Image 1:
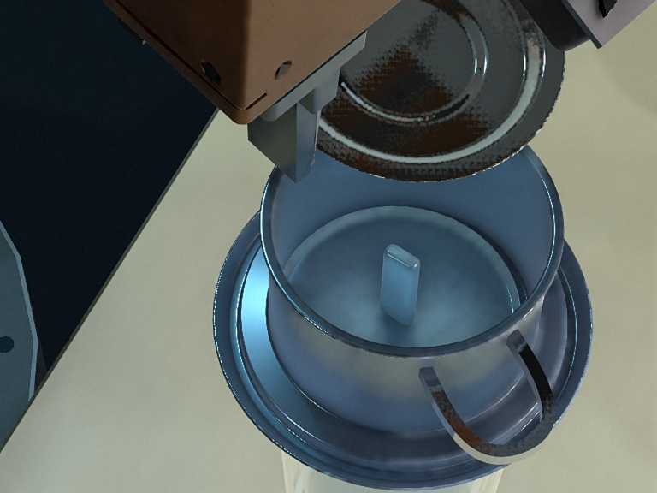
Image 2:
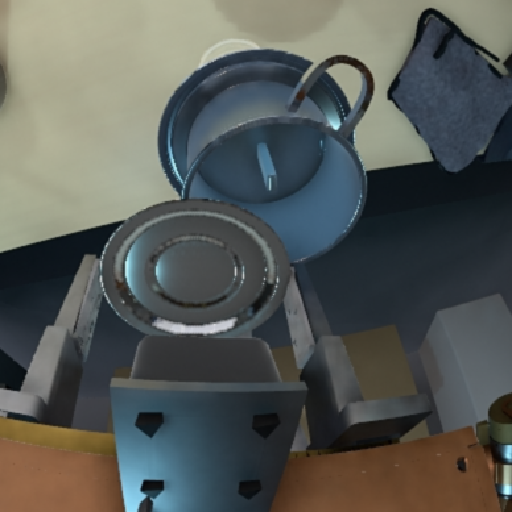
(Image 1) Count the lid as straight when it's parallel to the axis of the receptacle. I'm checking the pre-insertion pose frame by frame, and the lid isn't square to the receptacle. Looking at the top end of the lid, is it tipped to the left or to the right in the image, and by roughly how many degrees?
To the right, about 6°

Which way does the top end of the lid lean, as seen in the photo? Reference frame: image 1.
Right

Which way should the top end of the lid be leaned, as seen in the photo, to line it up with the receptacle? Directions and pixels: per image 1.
Left

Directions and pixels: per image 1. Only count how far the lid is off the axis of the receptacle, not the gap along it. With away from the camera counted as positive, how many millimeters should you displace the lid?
-41.0 mm

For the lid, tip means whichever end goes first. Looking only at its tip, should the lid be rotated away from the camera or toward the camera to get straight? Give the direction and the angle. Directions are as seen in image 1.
Toward the camera, 5°

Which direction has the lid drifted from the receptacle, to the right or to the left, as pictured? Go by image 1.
It has drifted to the left.
